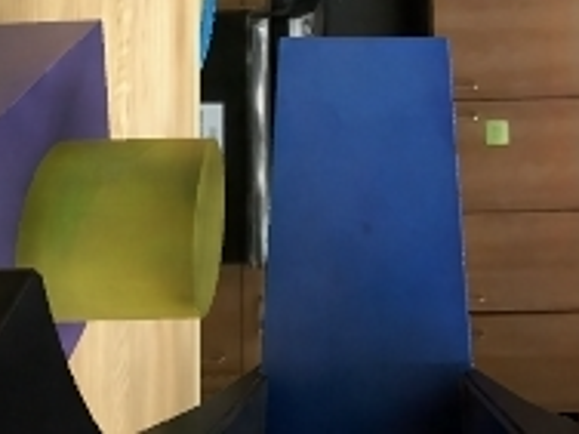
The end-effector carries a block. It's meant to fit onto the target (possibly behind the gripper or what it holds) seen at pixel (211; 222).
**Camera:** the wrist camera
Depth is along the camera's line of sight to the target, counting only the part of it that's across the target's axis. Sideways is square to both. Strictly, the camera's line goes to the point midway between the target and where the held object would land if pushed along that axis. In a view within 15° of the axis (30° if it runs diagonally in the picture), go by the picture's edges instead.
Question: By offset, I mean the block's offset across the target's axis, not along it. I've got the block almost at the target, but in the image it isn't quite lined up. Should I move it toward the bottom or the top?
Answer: top
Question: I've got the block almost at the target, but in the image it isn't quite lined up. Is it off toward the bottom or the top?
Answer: bottom
